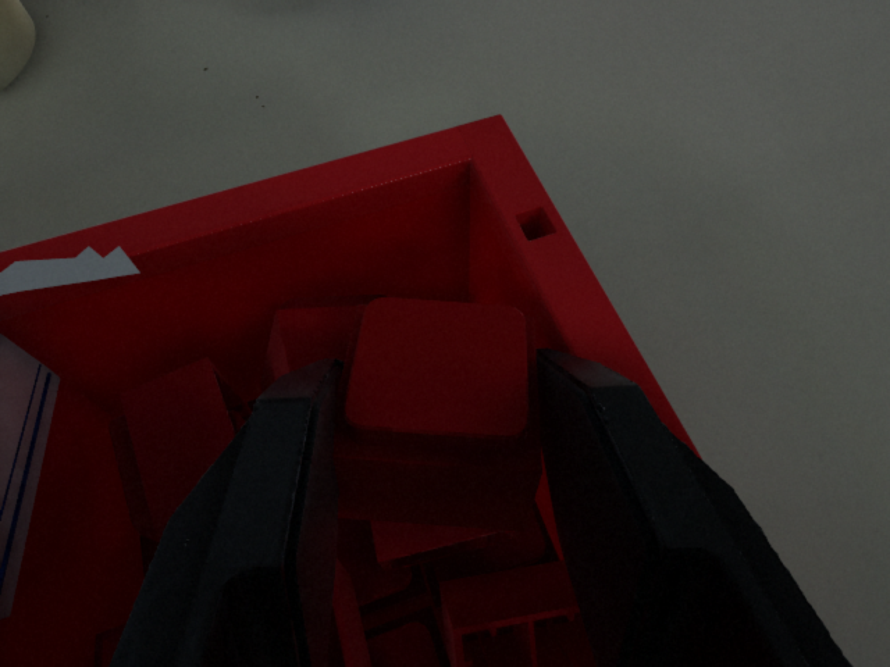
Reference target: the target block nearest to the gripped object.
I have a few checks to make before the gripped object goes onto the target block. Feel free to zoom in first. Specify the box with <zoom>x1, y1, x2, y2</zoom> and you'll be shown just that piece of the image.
<zoom>280, 260, 640, 620</zoom>
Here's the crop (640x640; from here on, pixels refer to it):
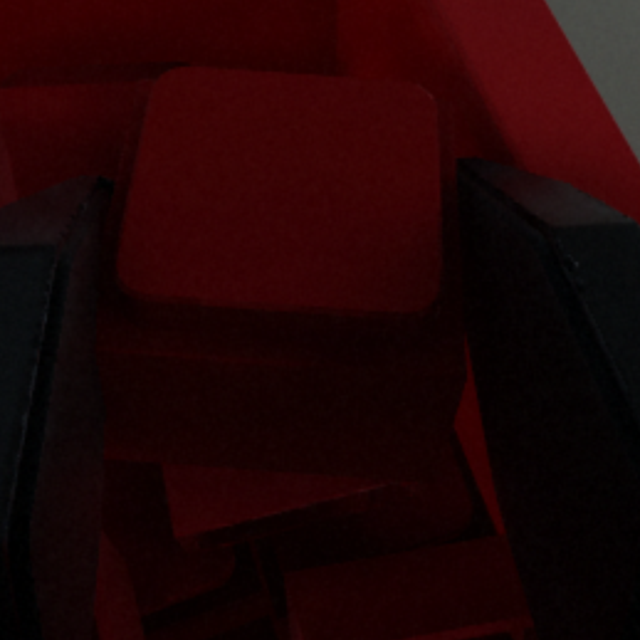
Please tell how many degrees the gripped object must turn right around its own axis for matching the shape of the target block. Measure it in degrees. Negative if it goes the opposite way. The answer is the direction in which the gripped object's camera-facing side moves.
+17
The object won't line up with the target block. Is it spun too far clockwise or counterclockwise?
It's spun 17° too far clockwise.
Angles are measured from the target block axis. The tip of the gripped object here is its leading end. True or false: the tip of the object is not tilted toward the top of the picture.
True
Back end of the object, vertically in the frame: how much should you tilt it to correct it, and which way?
14°, down
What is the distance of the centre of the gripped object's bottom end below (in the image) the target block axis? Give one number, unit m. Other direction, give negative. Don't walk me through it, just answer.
-0.0037
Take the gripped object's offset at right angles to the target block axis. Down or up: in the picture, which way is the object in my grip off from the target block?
up
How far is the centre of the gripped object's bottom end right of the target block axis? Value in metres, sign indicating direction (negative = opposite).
+0.0001
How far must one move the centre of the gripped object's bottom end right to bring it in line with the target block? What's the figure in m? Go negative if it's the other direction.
-0.0001
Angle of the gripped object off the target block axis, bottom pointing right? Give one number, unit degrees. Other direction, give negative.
-4
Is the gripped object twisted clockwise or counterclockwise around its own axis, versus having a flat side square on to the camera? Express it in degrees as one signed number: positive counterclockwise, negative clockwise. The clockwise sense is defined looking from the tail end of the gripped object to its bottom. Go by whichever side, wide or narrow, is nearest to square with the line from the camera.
-2
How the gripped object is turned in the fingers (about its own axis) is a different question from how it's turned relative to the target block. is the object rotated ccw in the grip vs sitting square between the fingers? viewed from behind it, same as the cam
no
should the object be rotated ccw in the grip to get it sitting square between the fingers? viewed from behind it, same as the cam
yes
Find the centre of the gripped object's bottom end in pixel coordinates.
(279, 327)
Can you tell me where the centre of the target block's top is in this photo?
(286, 424)
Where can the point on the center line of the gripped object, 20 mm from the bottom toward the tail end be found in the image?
(285, 202)
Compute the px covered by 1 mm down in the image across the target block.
8.4
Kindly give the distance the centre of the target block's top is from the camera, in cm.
13.4 cm
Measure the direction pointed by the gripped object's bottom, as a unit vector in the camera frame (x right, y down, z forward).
[-0.04, 0.68, 0.73]
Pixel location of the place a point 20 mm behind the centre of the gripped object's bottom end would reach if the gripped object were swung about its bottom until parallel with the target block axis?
(270, 250)
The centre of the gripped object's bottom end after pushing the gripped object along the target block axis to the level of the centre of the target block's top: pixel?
(287, 394)
